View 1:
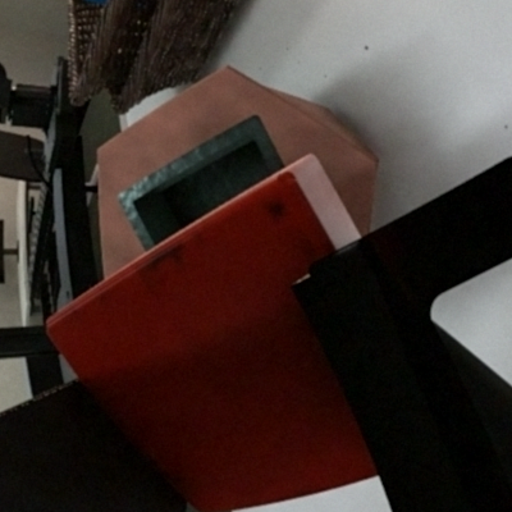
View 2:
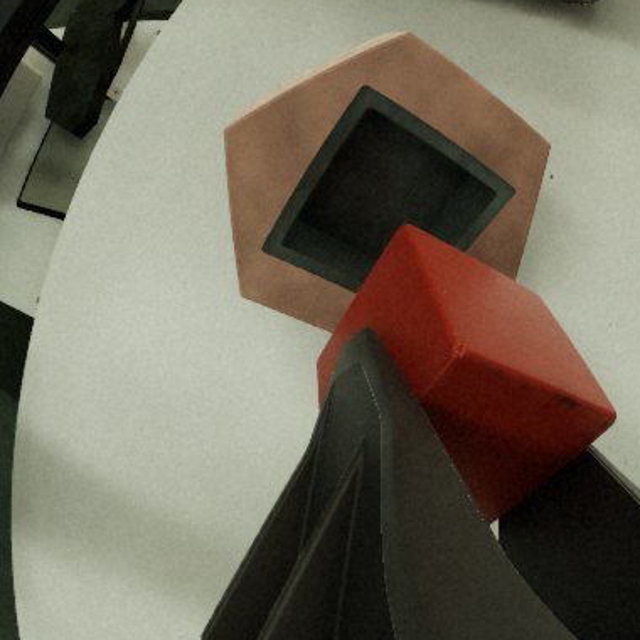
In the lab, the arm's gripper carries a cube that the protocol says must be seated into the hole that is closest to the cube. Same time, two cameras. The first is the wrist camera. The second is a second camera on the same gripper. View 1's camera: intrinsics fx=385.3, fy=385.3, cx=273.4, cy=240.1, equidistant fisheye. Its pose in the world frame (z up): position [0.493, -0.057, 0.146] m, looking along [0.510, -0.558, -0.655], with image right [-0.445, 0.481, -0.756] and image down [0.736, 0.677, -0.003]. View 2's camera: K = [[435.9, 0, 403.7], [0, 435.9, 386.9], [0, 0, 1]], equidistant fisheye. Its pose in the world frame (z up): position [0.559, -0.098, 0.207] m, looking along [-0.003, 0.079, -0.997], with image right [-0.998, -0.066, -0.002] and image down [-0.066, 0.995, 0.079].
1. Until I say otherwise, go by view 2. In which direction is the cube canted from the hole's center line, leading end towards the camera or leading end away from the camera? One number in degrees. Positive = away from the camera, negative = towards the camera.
0

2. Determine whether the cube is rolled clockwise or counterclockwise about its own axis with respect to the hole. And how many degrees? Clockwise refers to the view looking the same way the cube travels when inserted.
counterclockwise, 4°

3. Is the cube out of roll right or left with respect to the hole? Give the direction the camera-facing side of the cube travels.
left

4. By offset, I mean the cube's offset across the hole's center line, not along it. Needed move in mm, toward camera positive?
24.4 mm

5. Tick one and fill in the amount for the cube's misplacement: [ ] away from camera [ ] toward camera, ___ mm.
Away from camera, 24.4 mm

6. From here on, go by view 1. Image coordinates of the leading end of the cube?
x=278, y=283

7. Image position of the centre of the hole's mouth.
x=221, y=234

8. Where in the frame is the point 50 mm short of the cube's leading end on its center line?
x=229, y=404

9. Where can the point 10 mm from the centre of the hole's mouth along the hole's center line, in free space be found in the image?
x=212, y=242

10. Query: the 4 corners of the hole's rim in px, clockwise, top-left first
x=131, y=201, x=251, y=133, x=320, y=270, x=198, y=321

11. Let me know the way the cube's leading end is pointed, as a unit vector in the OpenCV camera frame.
[0.16, -0.26, 0.95]

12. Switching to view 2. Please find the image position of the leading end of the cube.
x=428, y=326

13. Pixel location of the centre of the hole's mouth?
x=390, y=215

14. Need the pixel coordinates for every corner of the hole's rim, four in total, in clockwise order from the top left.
x=368, y=105, x=498, y=193, x=407, y=304, x=280, y=244

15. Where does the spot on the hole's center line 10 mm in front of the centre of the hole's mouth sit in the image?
x=395, y=227

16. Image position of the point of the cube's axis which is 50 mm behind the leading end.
x=478, y=466

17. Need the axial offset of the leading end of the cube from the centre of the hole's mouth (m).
0.0290 m

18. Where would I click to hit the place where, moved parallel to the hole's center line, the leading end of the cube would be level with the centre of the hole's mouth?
x=409, y=276

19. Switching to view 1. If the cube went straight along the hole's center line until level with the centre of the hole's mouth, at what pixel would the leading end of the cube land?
x=290, y=251

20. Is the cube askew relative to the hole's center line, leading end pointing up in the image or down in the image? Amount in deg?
0°
